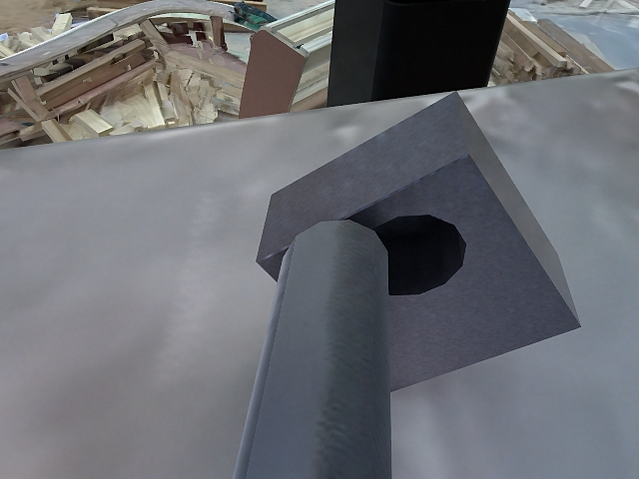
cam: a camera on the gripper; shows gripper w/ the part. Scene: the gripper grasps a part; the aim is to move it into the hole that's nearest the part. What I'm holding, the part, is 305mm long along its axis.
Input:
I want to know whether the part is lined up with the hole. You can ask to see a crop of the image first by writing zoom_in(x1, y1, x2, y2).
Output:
zoom_in(110, 89, 500, 479)
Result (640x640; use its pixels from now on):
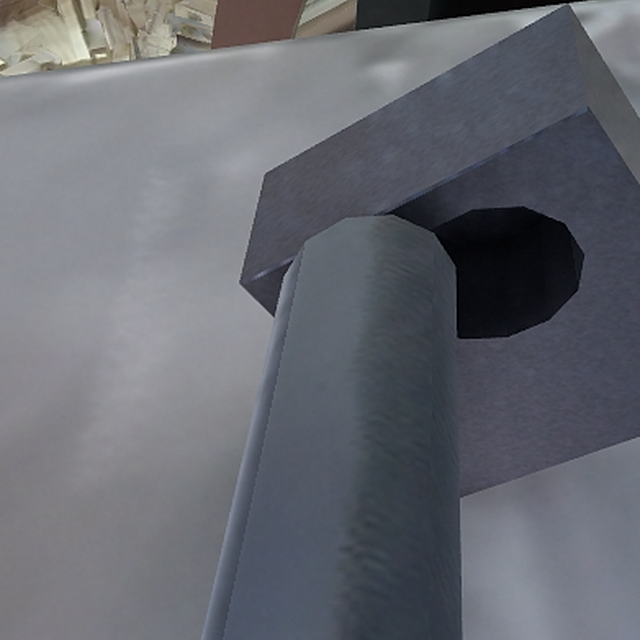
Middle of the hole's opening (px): (490, 276)
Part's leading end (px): (368, 289)
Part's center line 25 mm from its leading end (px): (362, 363)
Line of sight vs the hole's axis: 42°
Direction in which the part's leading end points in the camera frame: [0.07, -0.51, 0.85]
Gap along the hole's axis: 7.4 mm
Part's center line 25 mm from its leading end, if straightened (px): (360, 379)
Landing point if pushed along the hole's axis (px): (370, 266)
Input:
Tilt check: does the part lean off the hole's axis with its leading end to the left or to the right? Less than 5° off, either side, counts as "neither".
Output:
neither
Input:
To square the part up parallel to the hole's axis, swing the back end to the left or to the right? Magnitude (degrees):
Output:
1° left
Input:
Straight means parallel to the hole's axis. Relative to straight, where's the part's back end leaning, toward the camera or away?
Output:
It's leaning toward the camera.
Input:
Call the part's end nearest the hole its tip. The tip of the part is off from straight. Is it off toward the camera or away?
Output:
away
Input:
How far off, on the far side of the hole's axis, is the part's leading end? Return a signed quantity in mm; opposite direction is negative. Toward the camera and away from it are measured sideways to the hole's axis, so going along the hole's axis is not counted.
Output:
-2.3
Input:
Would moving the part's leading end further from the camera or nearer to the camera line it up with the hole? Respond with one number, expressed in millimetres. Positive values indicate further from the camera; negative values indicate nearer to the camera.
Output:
2.3
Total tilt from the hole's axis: 10°
